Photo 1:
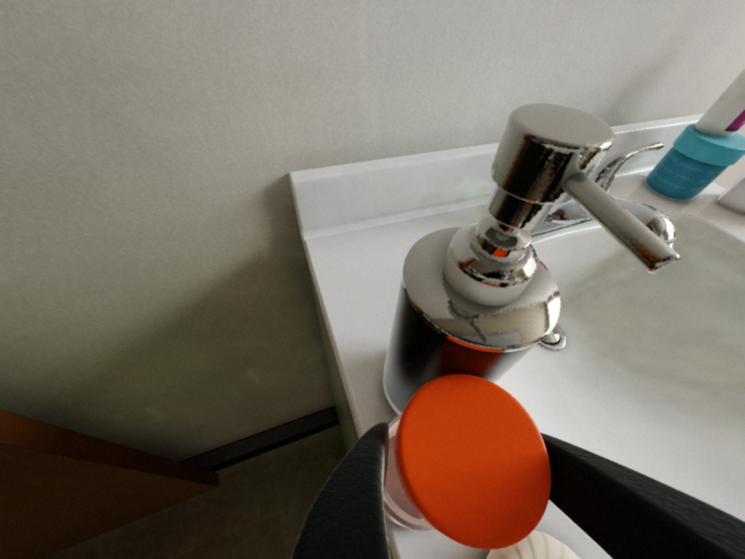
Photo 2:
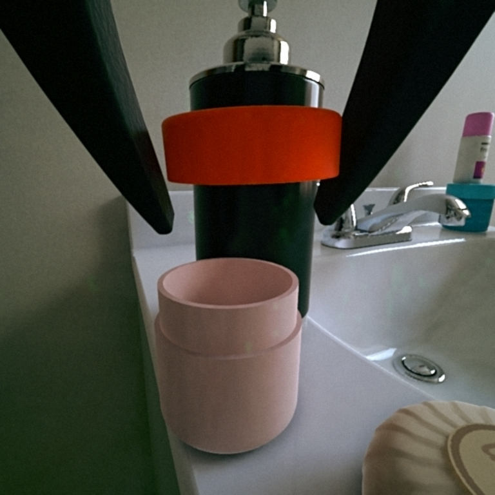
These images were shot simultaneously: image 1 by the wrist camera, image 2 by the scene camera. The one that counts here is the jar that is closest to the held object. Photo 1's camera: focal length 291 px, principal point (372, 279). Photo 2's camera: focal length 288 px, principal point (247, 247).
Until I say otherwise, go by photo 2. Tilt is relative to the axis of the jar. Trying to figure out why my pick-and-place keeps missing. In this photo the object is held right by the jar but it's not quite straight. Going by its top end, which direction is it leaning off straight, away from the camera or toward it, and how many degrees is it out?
Toward the camera, 3°
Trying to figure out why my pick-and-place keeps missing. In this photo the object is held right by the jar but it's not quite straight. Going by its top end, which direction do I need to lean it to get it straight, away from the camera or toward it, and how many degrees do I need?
Away from the camera, 3°
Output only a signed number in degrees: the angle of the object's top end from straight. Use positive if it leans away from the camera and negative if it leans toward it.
-3
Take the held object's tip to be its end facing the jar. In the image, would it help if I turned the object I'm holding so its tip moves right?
No
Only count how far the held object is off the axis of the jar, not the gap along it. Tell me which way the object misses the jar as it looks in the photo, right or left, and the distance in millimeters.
Right, 8.1 millimeters
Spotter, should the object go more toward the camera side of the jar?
No
